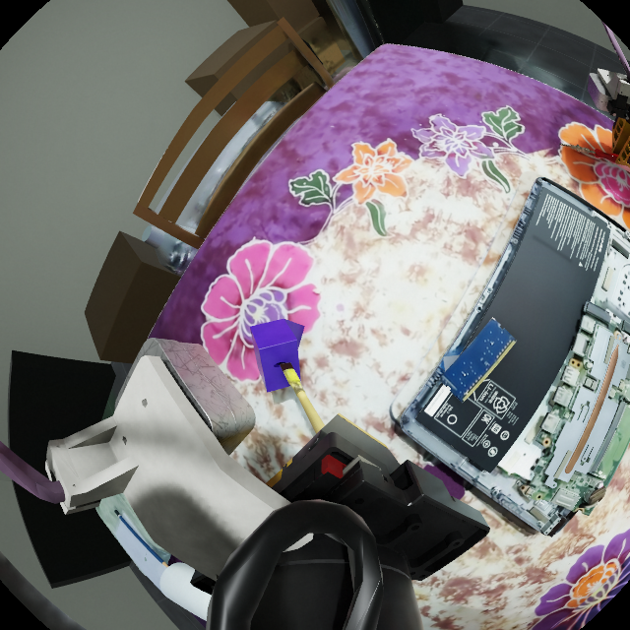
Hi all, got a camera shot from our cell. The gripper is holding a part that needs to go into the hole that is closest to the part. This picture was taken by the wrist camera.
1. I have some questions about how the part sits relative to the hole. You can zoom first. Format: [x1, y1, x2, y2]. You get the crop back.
[230, 310, 330, 410]
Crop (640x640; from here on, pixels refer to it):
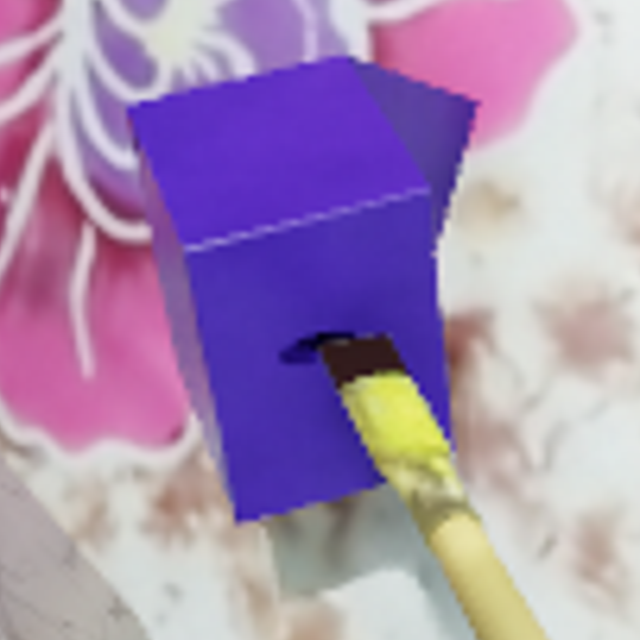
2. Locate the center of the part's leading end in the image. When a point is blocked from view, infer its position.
[352, 343]
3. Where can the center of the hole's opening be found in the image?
[319, 348]
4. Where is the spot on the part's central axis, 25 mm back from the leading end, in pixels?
[412, 455]
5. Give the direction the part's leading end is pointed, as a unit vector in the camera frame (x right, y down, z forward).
[-0.37, -0.42, 0.82]
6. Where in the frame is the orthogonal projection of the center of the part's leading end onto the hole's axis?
[328, 366]
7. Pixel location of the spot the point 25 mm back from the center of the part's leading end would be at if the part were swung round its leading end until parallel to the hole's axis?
[413, 458]
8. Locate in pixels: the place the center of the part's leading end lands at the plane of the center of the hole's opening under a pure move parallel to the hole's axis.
[343, 325]
